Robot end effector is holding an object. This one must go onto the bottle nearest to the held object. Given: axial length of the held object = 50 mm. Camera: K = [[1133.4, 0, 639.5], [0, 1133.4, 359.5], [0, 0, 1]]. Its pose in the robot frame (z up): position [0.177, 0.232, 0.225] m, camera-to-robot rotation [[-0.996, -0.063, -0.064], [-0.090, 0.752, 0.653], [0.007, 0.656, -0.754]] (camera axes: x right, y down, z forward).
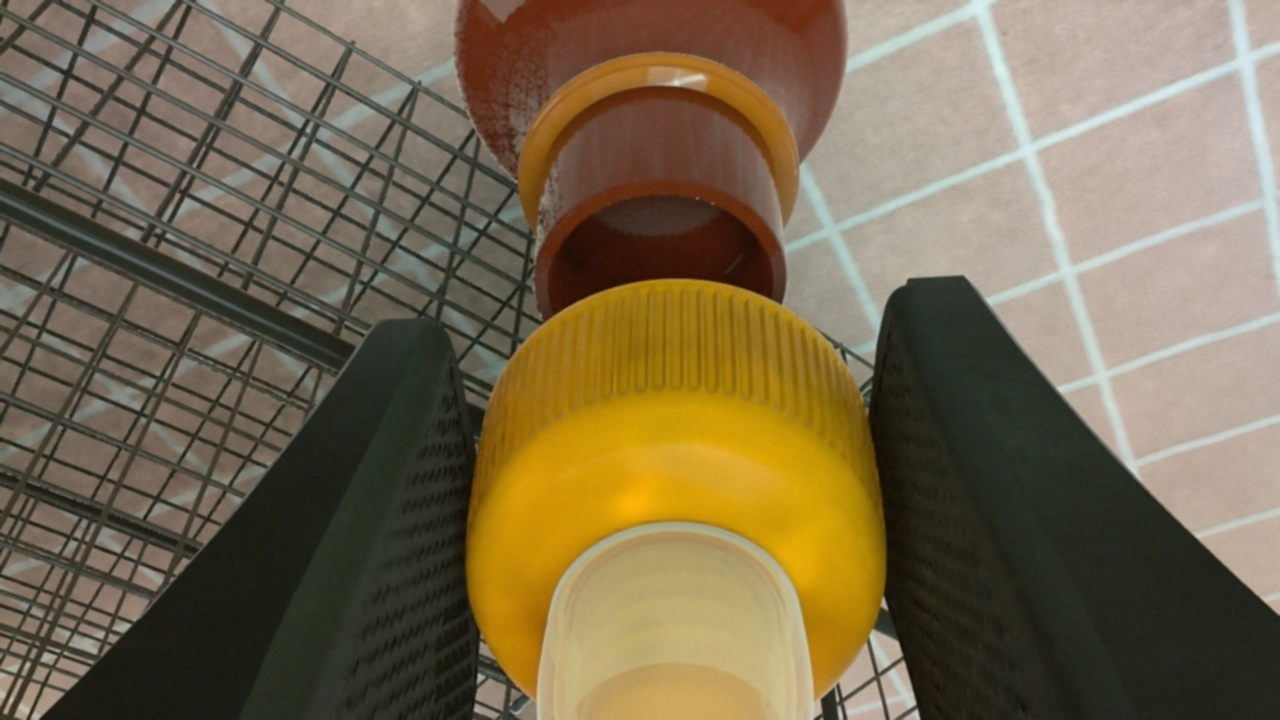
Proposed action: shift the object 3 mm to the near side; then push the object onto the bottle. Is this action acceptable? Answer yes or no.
No. Swing the object's back end 14° to the far side, pivoting on its leading end. Then make that move, and guide it straight on.
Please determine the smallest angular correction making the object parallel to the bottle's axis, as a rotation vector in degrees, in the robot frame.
[-14, -3, 0]
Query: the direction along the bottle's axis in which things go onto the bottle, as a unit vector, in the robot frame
[0.00, 0.00, -1.00]
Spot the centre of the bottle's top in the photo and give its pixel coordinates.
(660, 289)
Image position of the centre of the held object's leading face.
(675, 453)
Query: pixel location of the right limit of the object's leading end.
(868, 448)
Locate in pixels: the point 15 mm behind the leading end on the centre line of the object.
(677, 562)
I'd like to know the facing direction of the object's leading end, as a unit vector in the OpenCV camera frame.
[0.02, -0.45, 0.89]
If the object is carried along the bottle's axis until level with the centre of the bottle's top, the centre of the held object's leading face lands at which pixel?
(669, 311)
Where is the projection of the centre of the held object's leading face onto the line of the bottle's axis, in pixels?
(665, 430)
